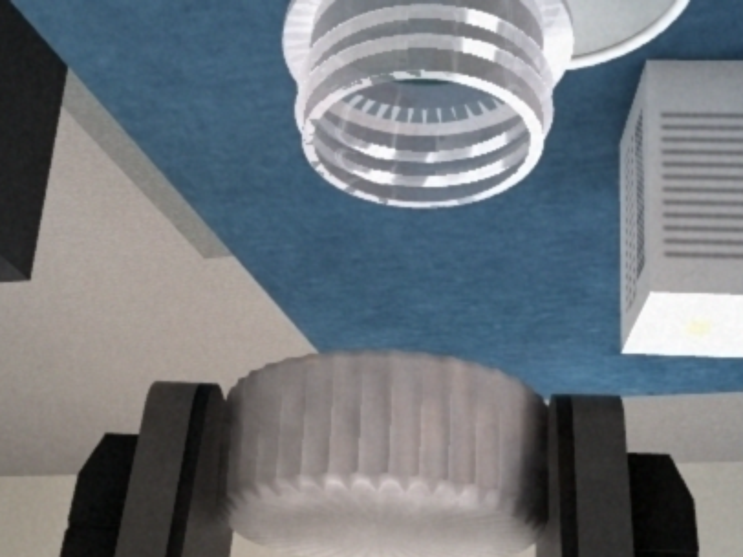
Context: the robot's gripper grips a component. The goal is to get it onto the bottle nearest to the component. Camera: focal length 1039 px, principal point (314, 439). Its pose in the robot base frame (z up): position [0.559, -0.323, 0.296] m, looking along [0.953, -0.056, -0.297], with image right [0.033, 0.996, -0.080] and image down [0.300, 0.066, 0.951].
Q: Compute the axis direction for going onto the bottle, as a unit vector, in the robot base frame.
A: [0.00, 0.00, -1.00]
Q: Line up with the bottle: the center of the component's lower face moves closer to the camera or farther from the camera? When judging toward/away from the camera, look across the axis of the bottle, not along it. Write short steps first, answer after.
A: Leading end at (386, 414), bottle at (420, 147)
Gap along the axis ≈ 36.6 mm
Pushed straight on, it lands at (403, 135)
Its miss has a component of 11.1 px closer to the camera
Scale that way ≈ 4.6 px/mm
Offset = 11.1 / 4.6 = 2.4 mm
Final answer: Farther
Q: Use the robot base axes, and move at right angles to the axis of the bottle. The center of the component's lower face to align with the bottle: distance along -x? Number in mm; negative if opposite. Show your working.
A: Move right ≈ 2.2 mm, along [-0.02, 1.00, 0.00]
Move farther from the camera ≈ 2.4 mm, along [1.00, 0.02, 0.00]
x: 2.2 × -0.02 + 2.4 × 1.0 = 2.4 mm
Final answer: -2.4
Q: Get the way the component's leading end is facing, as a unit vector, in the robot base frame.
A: [0.03, -0.01, -1.00]
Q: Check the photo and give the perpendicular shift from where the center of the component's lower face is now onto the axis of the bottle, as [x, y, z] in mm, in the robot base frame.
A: [2.4, 2.3, 0.0]
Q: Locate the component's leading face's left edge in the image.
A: (225, 406)
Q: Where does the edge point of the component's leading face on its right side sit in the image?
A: (550, 421)
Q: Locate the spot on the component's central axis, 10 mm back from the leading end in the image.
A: (382, 498)
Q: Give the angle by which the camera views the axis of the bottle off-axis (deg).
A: 57°
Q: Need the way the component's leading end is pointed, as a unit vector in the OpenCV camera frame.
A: [0.07, -0.94, 0.32]
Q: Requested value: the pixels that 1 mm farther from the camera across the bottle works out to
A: 4.5
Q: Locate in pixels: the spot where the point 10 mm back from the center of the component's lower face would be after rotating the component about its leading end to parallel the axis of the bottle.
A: (380, 499)
